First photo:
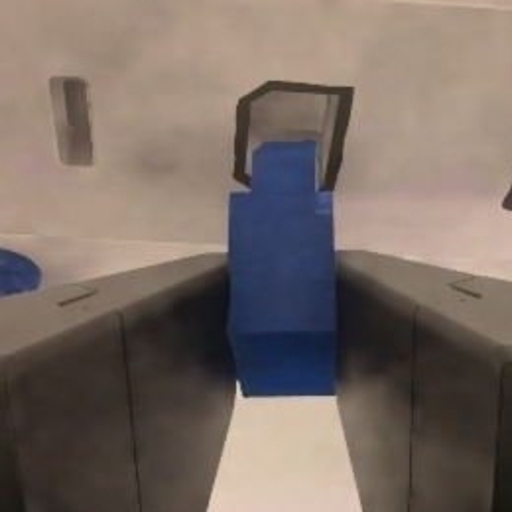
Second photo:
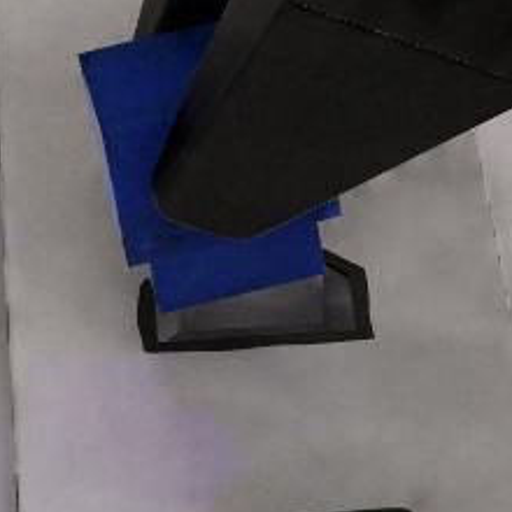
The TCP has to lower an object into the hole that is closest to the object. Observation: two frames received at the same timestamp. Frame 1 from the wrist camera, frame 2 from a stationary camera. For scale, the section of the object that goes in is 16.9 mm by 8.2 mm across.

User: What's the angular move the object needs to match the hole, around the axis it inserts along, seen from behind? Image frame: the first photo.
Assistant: 8 degrees clockwise
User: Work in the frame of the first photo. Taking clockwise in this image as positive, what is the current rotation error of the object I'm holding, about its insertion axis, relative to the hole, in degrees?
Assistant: -8°
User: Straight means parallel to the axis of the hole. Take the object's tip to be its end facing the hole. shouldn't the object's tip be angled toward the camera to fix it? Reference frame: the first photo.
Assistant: no
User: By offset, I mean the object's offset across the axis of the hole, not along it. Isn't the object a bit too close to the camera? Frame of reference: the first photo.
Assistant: No
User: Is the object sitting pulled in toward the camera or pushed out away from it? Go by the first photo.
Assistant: Pushed out away from the camera, 1.7 mm.
